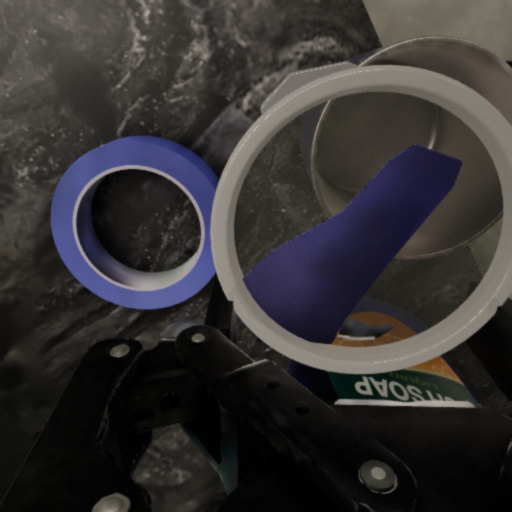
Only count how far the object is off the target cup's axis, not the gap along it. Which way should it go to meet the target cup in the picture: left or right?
Right
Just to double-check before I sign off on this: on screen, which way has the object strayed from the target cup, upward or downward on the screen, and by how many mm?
Downward, 15.0 mm
